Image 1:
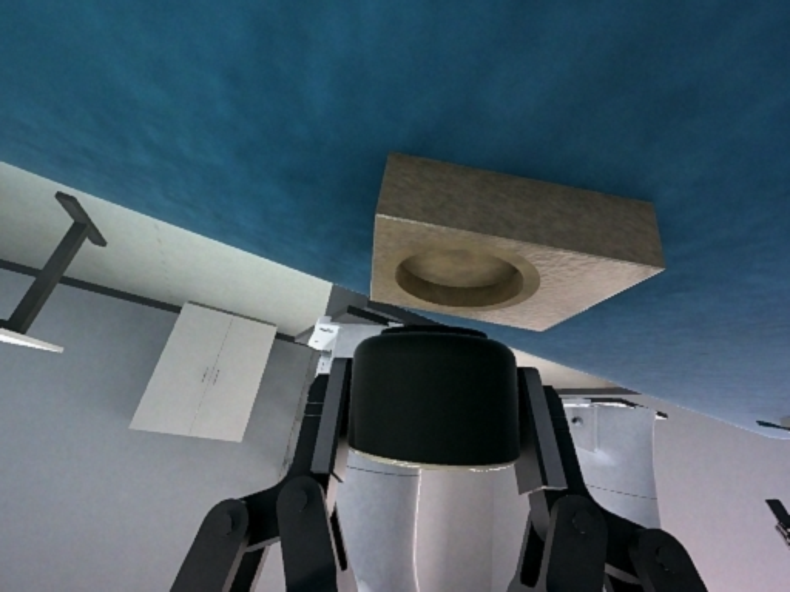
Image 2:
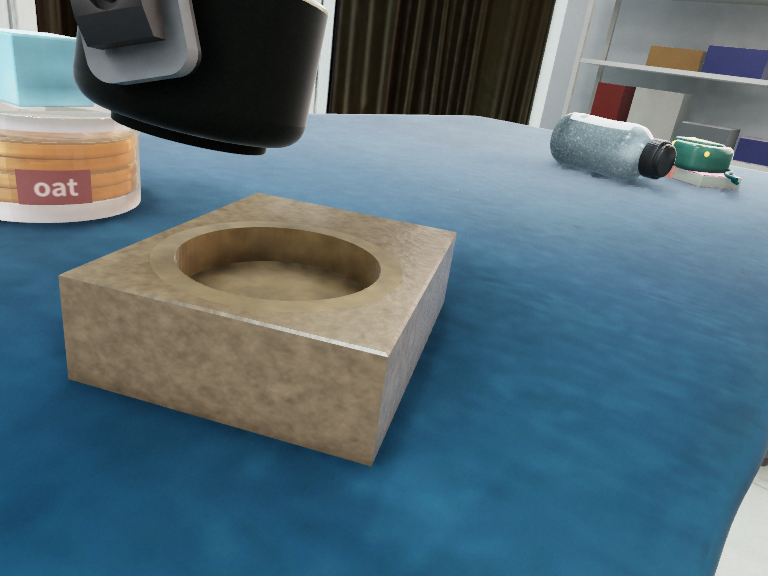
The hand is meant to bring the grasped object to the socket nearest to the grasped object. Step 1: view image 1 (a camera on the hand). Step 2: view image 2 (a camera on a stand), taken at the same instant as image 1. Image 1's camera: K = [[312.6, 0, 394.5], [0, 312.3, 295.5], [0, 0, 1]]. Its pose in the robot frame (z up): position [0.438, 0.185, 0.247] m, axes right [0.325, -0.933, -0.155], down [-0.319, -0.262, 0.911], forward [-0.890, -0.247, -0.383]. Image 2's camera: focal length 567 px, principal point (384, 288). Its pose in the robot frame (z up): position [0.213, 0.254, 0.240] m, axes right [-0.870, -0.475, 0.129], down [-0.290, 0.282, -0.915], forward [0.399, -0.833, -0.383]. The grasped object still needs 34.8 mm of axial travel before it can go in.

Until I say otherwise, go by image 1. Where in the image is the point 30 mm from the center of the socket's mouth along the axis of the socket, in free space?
(451, 342)
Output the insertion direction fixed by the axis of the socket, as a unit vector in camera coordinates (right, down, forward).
[0.16, -0.91, 0.38]
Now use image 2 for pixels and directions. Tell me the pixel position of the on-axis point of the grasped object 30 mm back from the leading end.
(210, 18)
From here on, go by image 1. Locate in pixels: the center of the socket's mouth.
(456, 283)
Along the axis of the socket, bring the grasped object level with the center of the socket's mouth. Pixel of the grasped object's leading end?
(441, 255)
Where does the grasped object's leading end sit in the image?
(432, 334)
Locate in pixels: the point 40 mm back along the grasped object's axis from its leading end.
(430, 449)
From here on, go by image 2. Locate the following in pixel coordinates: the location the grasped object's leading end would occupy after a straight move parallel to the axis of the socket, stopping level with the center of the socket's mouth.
(191, 255)
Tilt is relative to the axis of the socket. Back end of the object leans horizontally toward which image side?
Right
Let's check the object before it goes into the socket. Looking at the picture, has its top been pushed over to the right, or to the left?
Right
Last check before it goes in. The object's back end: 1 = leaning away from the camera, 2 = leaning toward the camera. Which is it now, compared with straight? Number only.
1
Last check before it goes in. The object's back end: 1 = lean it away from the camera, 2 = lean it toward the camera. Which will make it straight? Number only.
2
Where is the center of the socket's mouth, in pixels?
(281, 258)
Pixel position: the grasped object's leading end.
(191, 135)
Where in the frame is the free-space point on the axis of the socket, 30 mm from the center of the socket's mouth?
(287, 160)
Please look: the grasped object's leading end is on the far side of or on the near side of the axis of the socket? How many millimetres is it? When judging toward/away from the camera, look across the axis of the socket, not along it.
near side, 0.8 mm
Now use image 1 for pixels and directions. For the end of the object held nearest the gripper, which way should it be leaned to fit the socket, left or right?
left
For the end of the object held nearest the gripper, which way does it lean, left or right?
right
